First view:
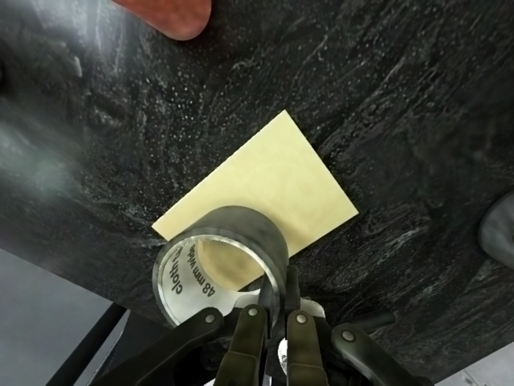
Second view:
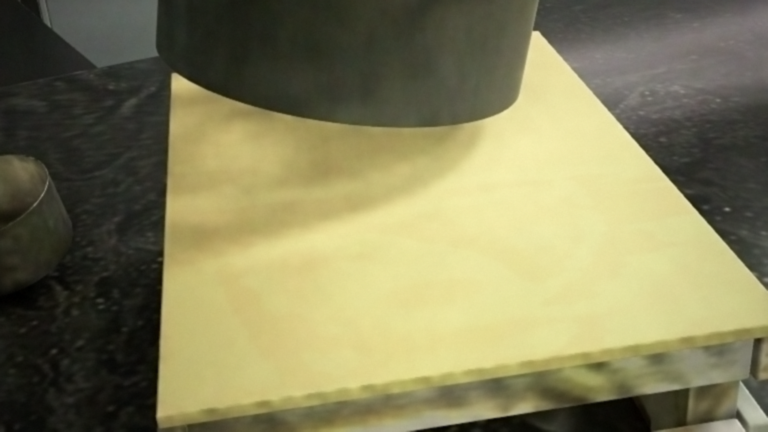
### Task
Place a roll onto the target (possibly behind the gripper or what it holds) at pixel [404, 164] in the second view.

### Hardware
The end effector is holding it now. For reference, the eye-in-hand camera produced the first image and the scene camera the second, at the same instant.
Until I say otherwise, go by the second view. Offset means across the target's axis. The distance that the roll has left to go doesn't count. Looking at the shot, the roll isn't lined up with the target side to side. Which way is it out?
Left

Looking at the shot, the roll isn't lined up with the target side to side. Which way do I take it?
Right

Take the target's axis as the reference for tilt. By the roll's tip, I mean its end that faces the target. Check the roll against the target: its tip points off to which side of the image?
Left

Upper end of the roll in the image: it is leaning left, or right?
right

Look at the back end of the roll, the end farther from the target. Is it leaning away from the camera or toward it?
Away

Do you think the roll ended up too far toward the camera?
No
